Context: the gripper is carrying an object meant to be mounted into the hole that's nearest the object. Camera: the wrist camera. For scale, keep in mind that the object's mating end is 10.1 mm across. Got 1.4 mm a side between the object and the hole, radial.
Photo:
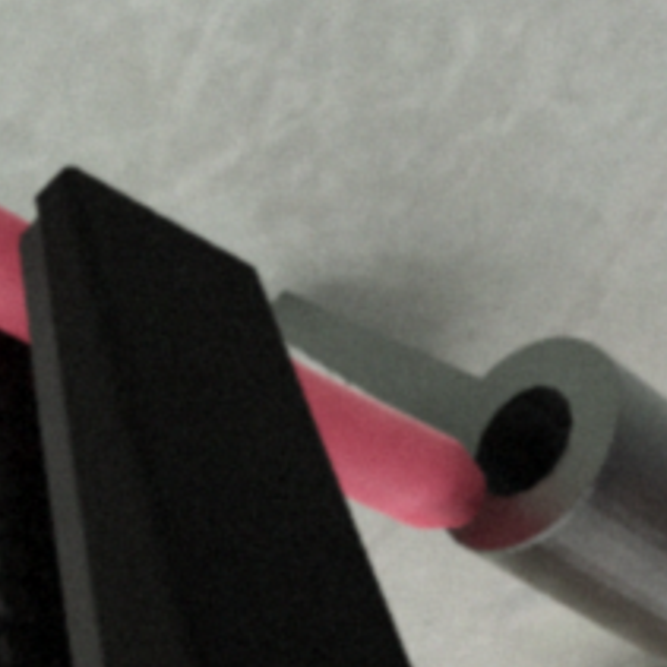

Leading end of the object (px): [459, 496]
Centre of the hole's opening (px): [522, 441]
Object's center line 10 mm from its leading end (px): [394, 463]
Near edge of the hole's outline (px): [558, 462]
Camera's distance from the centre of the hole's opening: 17.0 cm
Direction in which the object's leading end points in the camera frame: [0.71, 0.51, 0.48]
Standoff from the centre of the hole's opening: 1.0 mm
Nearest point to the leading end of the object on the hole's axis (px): [516, 437]
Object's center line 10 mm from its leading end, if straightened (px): [393, 454]
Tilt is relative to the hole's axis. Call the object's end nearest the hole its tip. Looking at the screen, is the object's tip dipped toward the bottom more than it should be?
No
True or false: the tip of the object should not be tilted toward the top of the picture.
True
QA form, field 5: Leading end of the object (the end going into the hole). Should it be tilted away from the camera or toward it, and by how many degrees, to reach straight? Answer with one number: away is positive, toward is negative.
-5°
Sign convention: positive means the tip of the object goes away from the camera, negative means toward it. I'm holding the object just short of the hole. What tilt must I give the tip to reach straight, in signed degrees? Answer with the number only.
-5
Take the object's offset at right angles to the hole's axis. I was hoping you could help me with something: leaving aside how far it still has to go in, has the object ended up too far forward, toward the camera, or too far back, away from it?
back
